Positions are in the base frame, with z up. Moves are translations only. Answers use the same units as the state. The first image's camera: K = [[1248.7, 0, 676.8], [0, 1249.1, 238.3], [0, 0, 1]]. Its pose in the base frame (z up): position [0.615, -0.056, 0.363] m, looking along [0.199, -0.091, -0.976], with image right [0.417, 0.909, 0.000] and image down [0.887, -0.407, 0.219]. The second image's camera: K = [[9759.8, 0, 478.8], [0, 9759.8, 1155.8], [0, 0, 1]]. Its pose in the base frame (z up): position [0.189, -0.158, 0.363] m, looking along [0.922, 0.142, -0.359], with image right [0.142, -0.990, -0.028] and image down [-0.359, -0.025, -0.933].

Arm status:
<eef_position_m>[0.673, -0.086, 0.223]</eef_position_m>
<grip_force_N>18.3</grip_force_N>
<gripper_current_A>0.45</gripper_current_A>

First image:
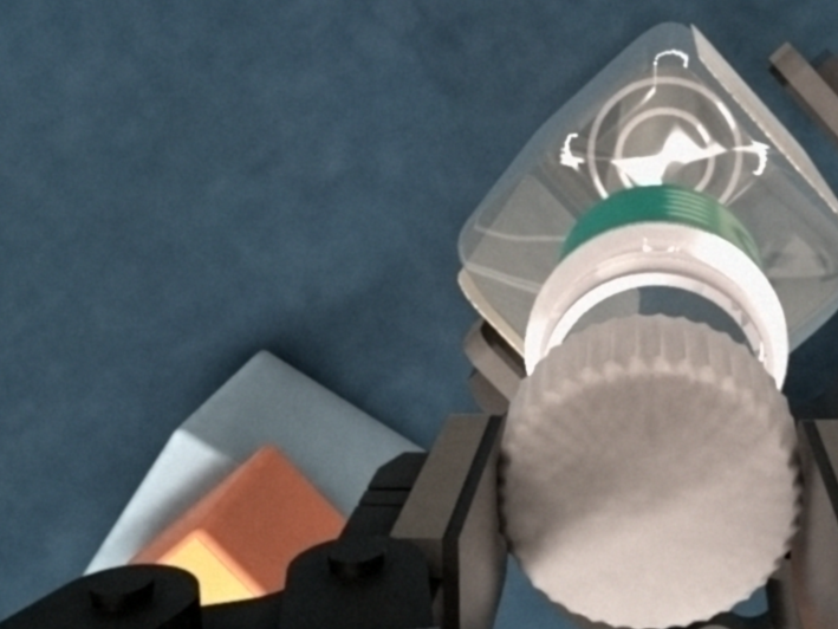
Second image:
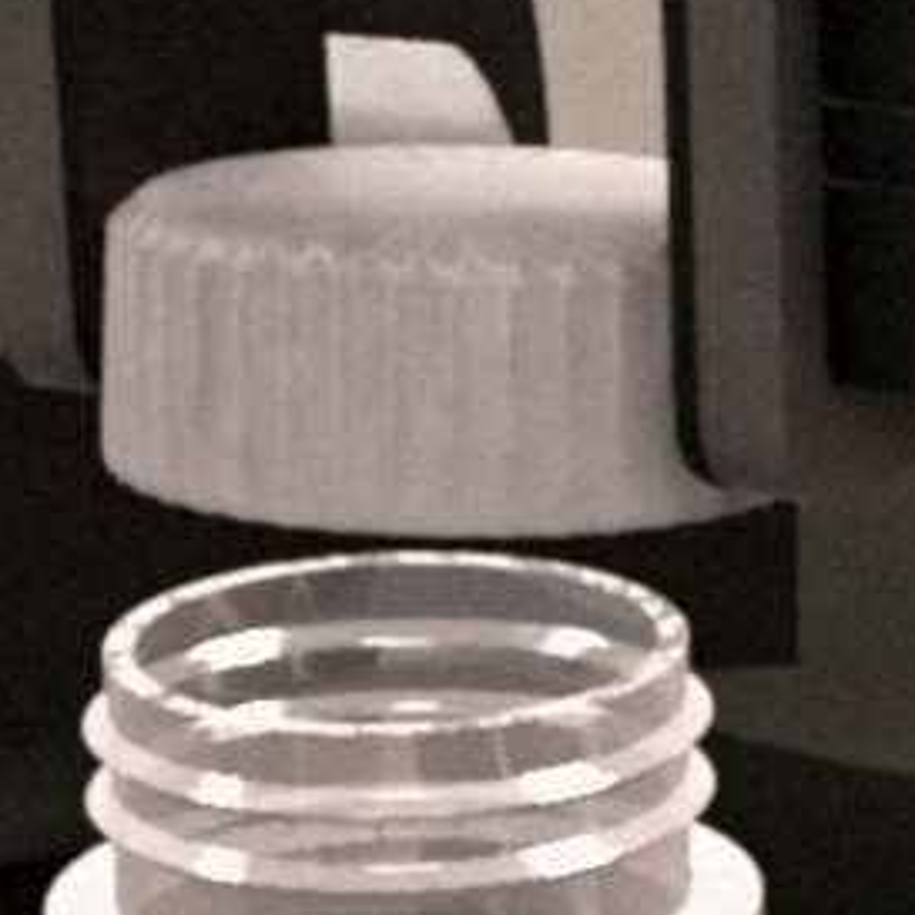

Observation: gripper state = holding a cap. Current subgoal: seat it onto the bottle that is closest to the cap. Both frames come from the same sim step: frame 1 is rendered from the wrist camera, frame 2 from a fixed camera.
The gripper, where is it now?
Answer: [0.673, -0.086, 0.223]
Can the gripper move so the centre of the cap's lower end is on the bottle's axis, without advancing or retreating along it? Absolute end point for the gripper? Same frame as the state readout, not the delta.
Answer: [0.668, -0.083, 0.223]
